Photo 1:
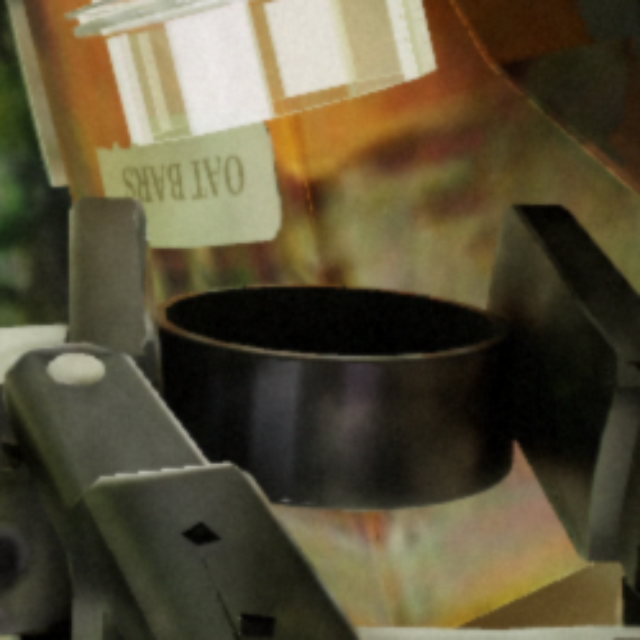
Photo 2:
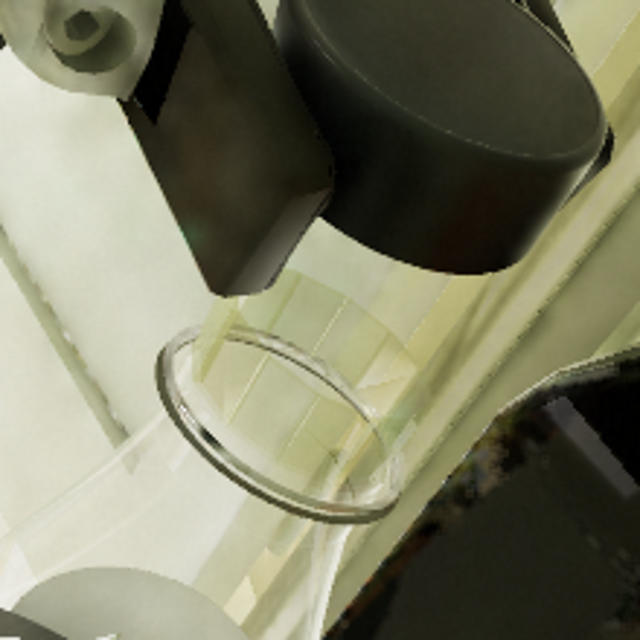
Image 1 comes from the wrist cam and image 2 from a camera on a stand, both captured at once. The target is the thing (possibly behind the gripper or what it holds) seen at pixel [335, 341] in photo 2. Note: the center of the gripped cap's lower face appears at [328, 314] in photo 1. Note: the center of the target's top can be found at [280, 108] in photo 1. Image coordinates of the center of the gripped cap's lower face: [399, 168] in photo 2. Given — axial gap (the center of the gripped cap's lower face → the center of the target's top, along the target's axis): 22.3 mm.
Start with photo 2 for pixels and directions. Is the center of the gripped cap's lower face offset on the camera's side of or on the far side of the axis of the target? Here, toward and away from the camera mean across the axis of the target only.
Far side

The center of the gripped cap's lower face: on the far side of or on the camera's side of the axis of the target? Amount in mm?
Far side, 2.5 mm

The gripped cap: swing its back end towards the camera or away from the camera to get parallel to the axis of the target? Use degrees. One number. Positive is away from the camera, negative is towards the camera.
13

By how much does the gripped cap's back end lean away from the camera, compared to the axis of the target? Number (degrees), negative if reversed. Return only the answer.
-13

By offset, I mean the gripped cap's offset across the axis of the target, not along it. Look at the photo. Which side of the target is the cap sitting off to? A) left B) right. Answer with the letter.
A

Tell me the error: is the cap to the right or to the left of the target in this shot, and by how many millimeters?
To the left, 4.5 millimeters
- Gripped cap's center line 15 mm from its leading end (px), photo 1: [324, 450]
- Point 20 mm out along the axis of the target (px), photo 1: [320, 286]
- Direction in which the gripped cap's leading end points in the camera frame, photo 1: [0.00, -0.98, -0.18]
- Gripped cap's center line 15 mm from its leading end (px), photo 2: [457, 47]
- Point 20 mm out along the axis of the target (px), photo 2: [416, 212]
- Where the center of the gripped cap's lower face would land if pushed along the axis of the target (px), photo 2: [312, 317]
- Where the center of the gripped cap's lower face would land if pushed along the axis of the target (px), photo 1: [282, 110]

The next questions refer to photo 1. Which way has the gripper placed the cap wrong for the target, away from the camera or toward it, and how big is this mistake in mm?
Toward the camera, 5.1 mm.

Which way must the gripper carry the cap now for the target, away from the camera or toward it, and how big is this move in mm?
Away from the camera, 5.1 mm.
